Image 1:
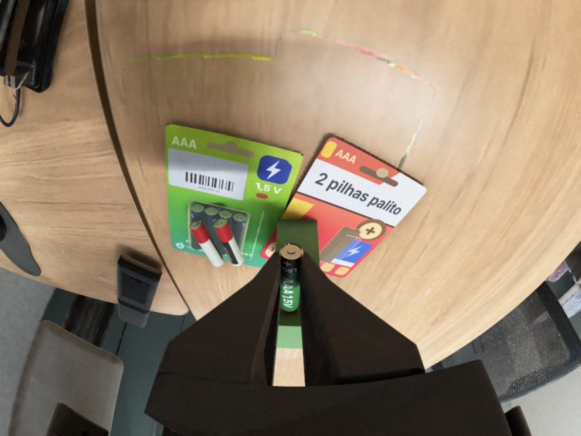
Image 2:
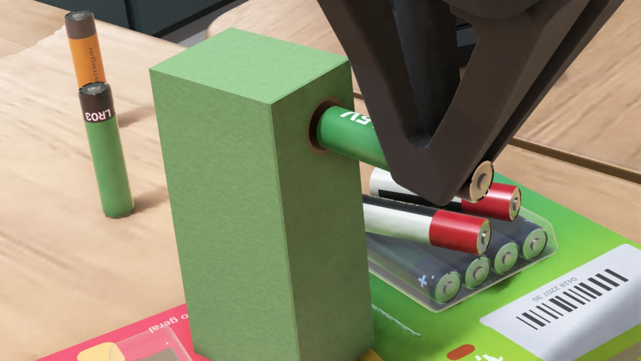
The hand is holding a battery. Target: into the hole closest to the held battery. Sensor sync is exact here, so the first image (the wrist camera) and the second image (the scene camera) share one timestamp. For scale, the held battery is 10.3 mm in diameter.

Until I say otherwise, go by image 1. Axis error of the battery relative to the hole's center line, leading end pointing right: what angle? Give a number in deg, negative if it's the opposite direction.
1

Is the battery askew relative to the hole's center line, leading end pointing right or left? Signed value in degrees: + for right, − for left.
1

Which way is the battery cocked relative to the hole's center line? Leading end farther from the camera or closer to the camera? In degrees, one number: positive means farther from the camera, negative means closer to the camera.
-4

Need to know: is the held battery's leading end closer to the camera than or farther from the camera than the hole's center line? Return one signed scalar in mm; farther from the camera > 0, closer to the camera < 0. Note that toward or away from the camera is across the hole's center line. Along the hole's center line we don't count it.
0.3
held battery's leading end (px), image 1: [289, 304]
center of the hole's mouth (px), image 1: [289, 304]
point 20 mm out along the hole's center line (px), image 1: [291, 286]
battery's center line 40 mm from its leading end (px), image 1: [291, 256]
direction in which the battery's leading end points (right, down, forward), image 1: [-0.02, 0.77, 0.64]
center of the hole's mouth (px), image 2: [326, 125]
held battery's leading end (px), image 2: [328, 126]
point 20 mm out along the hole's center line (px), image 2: [393, 145]
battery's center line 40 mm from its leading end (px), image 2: [469, 176]
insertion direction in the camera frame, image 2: [-0.76, -0.25, 0.60]
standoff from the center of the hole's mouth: 0.5 mm
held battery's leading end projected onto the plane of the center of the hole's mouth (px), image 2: [327, 125]
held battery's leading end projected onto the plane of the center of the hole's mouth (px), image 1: [289, 304]
